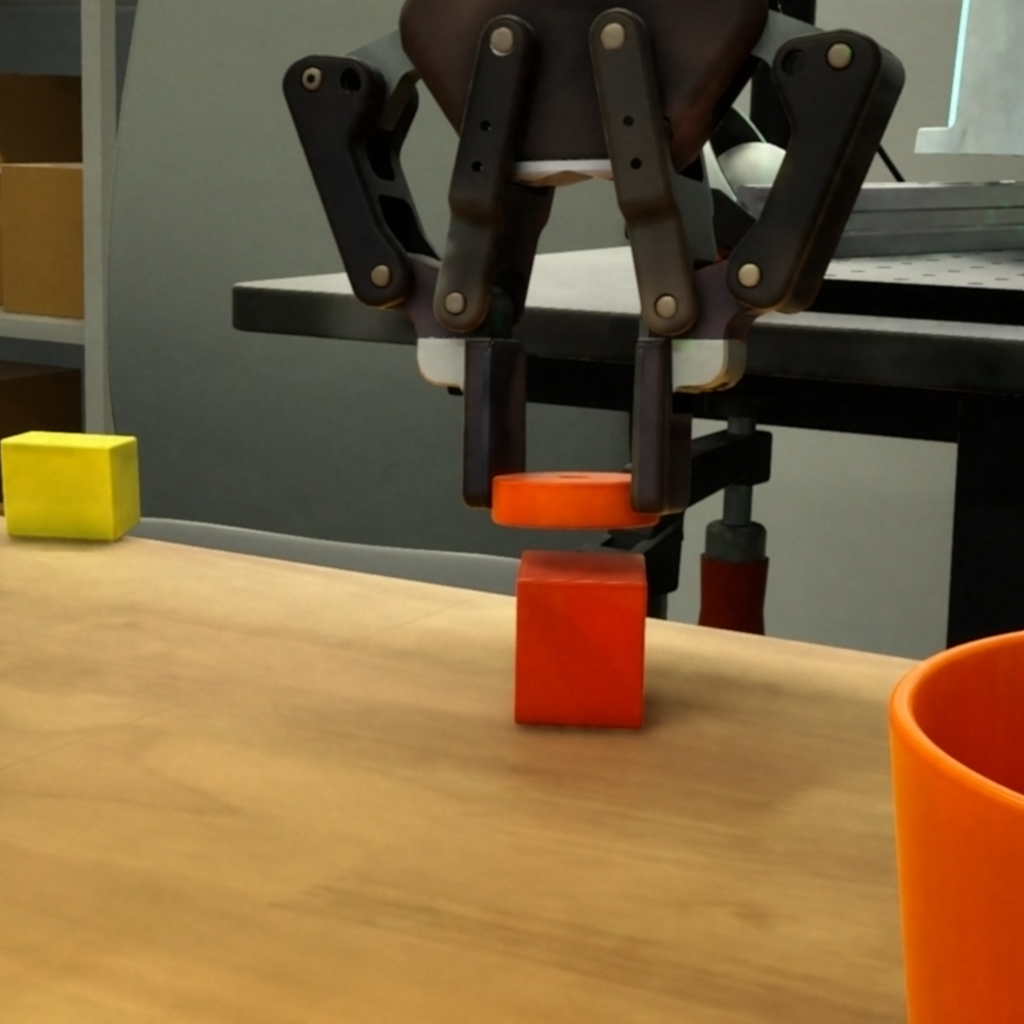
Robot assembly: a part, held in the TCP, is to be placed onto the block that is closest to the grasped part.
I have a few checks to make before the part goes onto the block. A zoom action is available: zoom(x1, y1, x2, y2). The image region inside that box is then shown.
zoom(400, 410, 680, 690)
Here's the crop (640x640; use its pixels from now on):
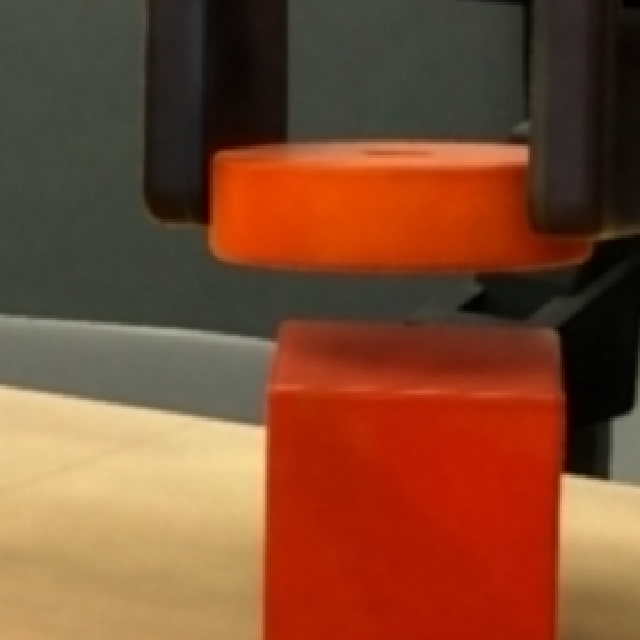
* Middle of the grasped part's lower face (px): [401, 256]
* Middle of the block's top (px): [417, 354]
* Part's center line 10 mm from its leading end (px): [402, 153]
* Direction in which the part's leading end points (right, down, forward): [-0.01, 1.00, 0.08]
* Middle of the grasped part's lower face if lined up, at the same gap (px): [420, 260]
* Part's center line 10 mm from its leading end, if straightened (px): [404, 155]
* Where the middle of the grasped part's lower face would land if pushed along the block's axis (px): [398, 350]
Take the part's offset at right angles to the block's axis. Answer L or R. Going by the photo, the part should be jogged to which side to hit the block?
R
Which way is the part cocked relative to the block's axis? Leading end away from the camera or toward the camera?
Toward
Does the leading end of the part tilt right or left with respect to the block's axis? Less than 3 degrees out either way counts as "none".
none
